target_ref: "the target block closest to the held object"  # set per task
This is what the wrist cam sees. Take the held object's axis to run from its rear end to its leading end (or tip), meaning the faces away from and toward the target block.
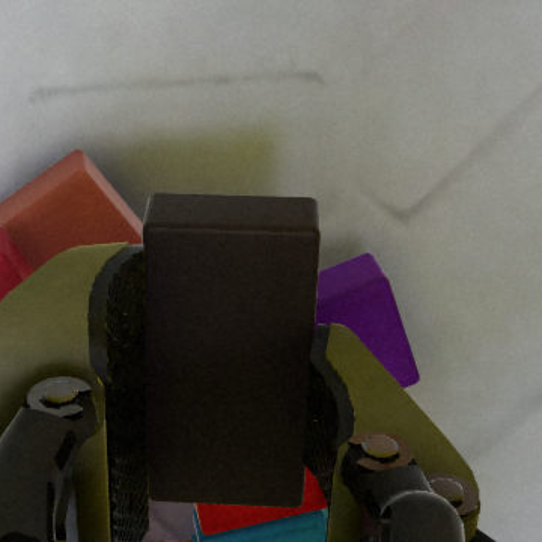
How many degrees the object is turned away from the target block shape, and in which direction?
9° clockwise
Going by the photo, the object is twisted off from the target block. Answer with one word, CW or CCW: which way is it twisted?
CW
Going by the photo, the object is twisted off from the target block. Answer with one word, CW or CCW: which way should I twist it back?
CCW
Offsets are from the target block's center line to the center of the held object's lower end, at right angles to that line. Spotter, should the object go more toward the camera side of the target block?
No
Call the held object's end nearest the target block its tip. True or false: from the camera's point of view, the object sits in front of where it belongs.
True
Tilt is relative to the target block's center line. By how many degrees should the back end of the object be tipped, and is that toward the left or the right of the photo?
12°, toward the right.
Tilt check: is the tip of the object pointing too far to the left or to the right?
right
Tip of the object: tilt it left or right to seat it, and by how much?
Left by 12°
